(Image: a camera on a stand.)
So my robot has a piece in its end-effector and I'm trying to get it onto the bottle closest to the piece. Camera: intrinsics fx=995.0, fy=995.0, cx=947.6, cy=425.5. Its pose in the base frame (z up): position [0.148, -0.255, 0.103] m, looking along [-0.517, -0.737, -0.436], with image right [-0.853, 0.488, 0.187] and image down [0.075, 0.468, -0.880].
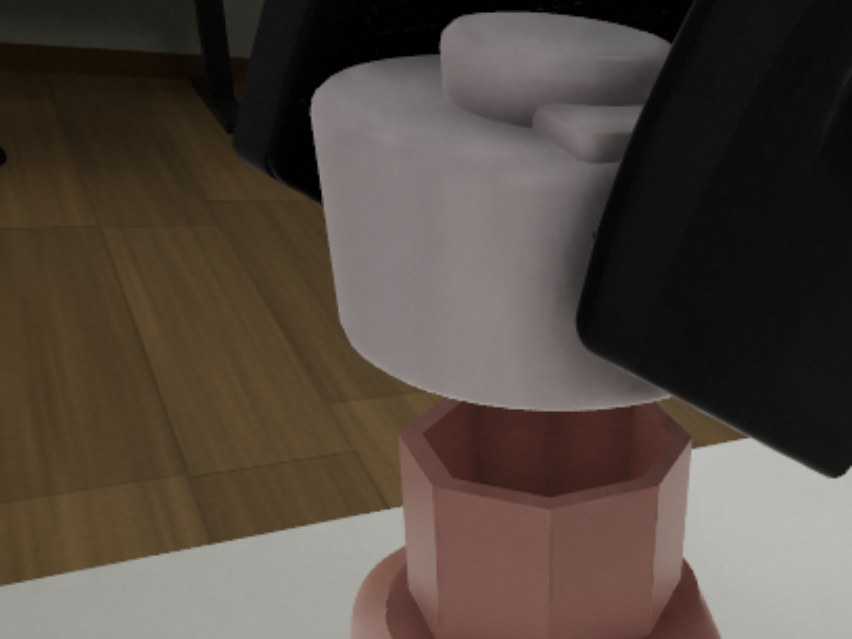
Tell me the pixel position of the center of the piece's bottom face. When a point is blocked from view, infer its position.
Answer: (565, 323)
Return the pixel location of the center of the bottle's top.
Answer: (550, 434)
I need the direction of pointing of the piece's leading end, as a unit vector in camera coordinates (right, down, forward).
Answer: [-0.16, 0.86, 0.48]
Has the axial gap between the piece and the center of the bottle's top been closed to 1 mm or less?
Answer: No
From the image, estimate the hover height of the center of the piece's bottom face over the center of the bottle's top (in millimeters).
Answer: 11.1
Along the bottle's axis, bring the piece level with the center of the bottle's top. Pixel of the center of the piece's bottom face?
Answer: (562, 468)
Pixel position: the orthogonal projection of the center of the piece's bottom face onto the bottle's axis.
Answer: (552, 295)
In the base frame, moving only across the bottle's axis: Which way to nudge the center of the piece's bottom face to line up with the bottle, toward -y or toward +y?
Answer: -y
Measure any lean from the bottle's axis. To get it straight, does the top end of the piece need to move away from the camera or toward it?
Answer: Away
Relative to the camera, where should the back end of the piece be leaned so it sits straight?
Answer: Away from the camera
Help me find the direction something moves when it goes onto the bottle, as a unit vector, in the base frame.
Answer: [0.00, 0.00, -1.00]
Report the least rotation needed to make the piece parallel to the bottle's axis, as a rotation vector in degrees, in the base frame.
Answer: [2, -3, 0]
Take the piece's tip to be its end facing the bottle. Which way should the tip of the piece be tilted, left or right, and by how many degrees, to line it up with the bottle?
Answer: Left, 2 degrees
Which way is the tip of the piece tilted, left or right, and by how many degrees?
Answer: Right, 2 degrees
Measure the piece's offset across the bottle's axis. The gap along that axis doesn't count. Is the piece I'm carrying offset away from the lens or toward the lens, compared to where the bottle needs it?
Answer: It's offset toward the lens.
